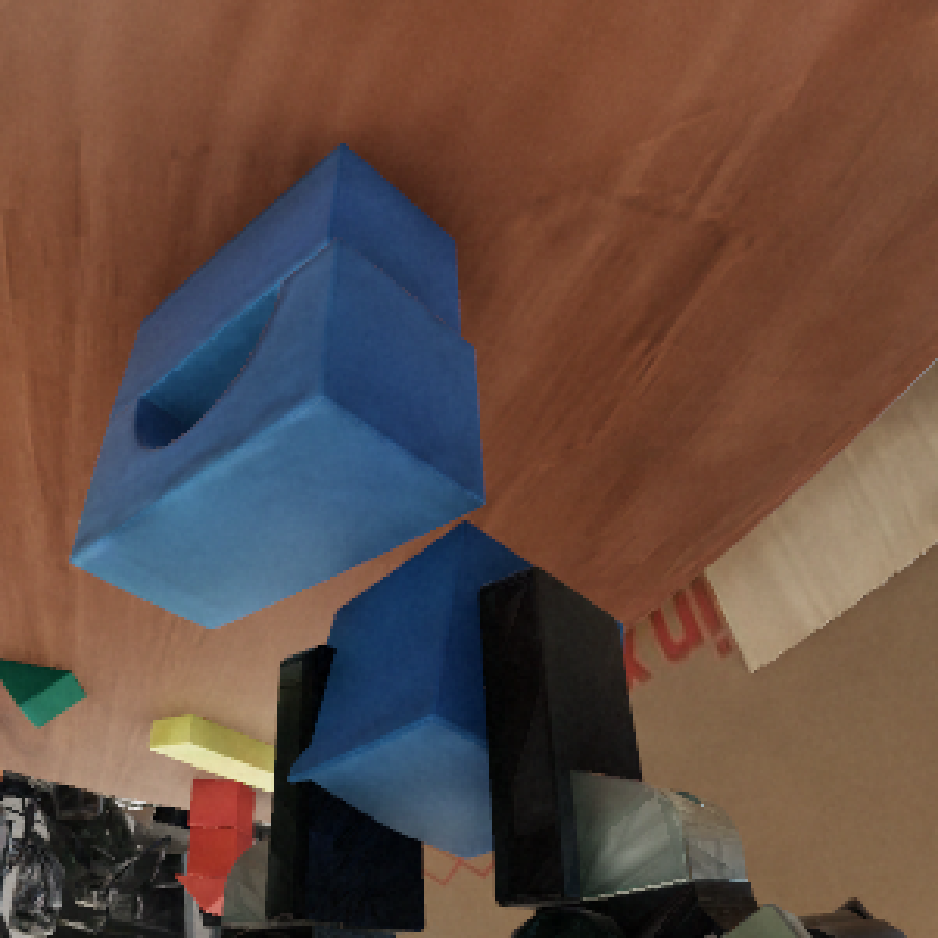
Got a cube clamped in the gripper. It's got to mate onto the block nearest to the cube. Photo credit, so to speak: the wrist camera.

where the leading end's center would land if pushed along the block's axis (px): (475, 572)
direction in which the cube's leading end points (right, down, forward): [0.13, -0.53, 0.84]

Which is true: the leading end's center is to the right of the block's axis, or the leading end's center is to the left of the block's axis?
right

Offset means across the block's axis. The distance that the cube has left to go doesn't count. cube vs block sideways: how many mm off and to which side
31.8 mm, right
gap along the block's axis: 7.6 mm
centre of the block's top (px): (252, 542)

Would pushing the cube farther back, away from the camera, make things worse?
Yes

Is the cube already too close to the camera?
No

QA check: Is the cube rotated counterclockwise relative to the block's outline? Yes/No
Yes

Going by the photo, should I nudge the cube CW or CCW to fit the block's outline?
Nudge it 9.7° CW.

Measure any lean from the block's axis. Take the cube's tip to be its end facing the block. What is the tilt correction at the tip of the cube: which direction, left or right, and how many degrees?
Left, 9.9°

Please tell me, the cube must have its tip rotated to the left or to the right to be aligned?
To the left.
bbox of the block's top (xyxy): [65, 394, 490, 632]
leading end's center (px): (477, 618)

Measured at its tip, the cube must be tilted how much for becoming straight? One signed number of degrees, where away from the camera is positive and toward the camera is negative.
-10.7°

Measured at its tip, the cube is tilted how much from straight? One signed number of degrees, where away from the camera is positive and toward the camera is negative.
+10.7°

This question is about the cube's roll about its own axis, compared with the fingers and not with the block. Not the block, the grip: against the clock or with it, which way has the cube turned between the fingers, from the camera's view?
against
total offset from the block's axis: 32.3 mm
